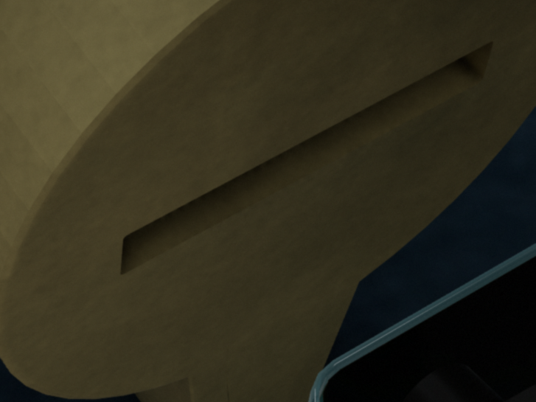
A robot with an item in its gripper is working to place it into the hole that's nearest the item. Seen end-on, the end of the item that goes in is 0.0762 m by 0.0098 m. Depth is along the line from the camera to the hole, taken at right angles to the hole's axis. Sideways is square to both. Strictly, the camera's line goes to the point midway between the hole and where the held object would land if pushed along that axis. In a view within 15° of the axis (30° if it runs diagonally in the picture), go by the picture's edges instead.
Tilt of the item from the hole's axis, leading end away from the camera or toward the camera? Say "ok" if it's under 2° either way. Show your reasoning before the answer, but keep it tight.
If it were straight, the item would be seen about 71° from end-on
It's seen about 70° from end-on
Its rear end leans 71 - 70 = 1° toward the camera, so its leading end points away from the camera
Answer: ok
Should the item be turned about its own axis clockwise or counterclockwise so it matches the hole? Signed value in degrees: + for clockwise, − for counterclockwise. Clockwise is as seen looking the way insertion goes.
-1
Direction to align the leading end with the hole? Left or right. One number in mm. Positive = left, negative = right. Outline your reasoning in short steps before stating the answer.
Leading end at [466, 294], hole at [311, 155]
Gap along the axis ≈ 35.4 mm
Pushed straight in, it lands at [344, 147]
Its miss has a component of 30.4 px right
Scale that way ≈ 5.72 px/mm
Offset = 30.4 / 5.72 = 5.3 mm
Answer: 5.3
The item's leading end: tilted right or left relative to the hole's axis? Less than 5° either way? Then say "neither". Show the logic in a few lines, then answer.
Leading end at [466, 294]
10 mm back along its center line: [503, 337]
If it were straight, that would be at [503, 337]
The difference has a component of 0.8 px right
At about 5.97 px/mm, that's 0.8 / 5.97 = 0.1 mm
Its rear end leans asin(0.1 / 10) = 1° that way, so its leading end points left
Answer: neither
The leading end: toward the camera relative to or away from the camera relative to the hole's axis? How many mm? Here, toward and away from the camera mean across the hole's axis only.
Away, 6.6 mm
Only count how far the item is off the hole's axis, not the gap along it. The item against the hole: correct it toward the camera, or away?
toward the camera
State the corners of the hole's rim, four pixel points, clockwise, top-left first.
[123, 237], [494, 39], [482, 81], [120, 275]
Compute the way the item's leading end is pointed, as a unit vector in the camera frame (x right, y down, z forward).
[-0.56, -0.70, 0.45]
